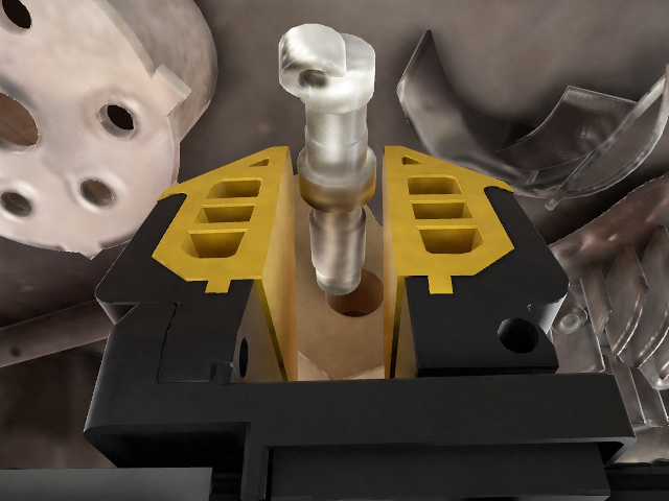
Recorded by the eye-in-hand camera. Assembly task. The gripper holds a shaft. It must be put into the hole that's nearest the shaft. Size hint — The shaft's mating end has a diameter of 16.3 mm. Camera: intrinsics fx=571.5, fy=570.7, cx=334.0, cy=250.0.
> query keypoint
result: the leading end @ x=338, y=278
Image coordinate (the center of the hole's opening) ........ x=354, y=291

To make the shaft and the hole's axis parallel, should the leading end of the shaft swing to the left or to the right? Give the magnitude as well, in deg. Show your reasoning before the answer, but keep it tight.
Leading end at x=338, y=278
50 mm back along its center line: x=337, y=159
If it were straight, that would be at x=336, y=161
The difference has a component of 1.1 px to the right
At about 3.98 px/mm, that's 1.1 / 3.98 = 0.3 mm
Its back end leans asin(0.3 / 50) = 0° that way
So: 0°
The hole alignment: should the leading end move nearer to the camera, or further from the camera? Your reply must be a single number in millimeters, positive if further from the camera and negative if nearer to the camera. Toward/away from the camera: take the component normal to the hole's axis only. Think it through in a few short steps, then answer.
Leading end at x=338, y=278, hole at x=354, y=291
Gap along the axis ≈ 3.0 mm
Pushed straight in, it lands at x=338, y=284
Its miss has a component of 7.5 px further from the camera
Scale that way ≈ 2.55 px/mm
Offset = 7.5 / 2.55 = 2.9 mm
So: -2.9
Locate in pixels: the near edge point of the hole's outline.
x=354, y=317
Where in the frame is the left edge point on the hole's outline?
x=324, y=291
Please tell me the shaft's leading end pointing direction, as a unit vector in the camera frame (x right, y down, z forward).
[0.01, 0.64, 0.77]
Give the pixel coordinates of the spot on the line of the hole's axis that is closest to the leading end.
x=354, y=286
